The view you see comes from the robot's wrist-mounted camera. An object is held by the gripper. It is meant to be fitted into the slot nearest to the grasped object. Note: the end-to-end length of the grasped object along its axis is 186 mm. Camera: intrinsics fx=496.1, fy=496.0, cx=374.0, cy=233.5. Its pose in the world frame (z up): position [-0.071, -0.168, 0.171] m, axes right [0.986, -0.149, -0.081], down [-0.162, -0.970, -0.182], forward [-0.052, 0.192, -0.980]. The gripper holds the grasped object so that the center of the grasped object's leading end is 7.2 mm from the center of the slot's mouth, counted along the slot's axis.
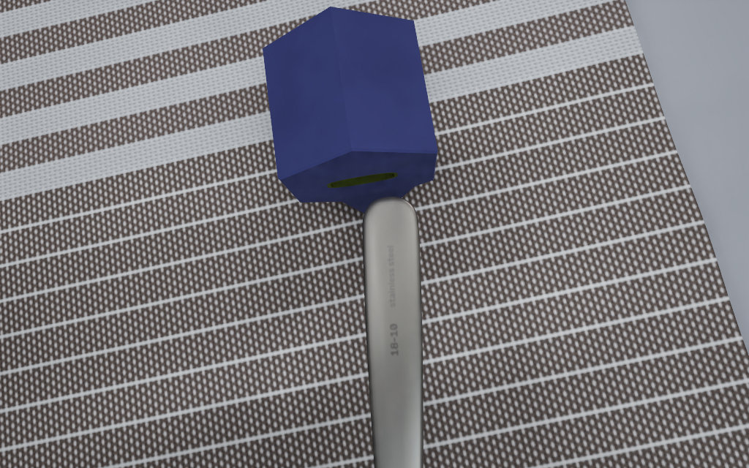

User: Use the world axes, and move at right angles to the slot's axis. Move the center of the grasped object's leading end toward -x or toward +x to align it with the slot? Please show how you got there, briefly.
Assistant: Move to the right ≈ -6.0 mm, along [1.00, 0.00, -0.04]
Move away from the viewer ≈ 6.4 mm, along [-0.04, 0.00, -1.00]
x: -6.0 × 1.0 + 6.4 × -0.04 = -6.3 mm
So: -x
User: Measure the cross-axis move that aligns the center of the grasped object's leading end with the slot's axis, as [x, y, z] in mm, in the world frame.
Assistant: [-6.2, 0.0, -6.2]
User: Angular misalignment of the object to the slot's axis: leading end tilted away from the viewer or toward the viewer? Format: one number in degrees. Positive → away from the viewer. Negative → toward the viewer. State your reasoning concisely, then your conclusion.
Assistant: If it were straight, the object would be seen about 75° from end-on
It's seen about 71° from end-on
Its tail end leans 75 - 71 = 4° toward the viewer, so its leading end points away from the viewer
So: 4
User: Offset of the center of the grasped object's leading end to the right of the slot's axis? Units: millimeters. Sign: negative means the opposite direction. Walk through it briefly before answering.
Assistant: Leading end at (389, 197), slot at (362, 180)
Gap along the axis ≈ 7.2 mm
Pushed straight in, it lands at (384, 168)
Its miss has a component of 24.0 px to the right
Scale that way ≈ 4.02 px/mm
Offset = 24.0 / 4.02 = 6.0 mm
So: 6.0
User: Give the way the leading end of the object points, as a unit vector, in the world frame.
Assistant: [0.12, 0.99, -0.08]
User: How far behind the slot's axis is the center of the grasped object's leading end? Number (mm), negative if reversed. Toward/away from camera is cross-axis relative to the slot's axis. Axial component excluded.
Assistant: -6.4
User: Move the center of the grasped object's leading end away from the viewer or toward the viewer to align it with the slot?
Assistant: Away
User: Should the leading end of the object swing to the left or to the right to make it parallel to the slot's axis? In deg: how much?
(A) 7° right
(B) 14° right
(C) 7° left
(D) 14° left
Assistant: C
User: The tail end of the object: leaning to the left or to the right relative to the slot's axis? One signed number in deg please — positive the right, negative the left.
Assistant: -7
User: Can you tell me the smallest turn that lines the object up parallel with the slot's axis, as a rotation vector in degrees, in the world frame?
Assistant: [4, 0, 7]
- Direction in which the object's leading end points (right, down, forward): [-0.02, -0.97, 0.26]
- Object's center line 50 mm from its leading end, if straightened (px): (424, 414)
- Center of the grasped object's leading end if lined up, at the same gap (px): (366, 207)
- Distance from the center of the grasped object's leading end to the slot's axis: 8.7 mm
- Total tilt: 8°
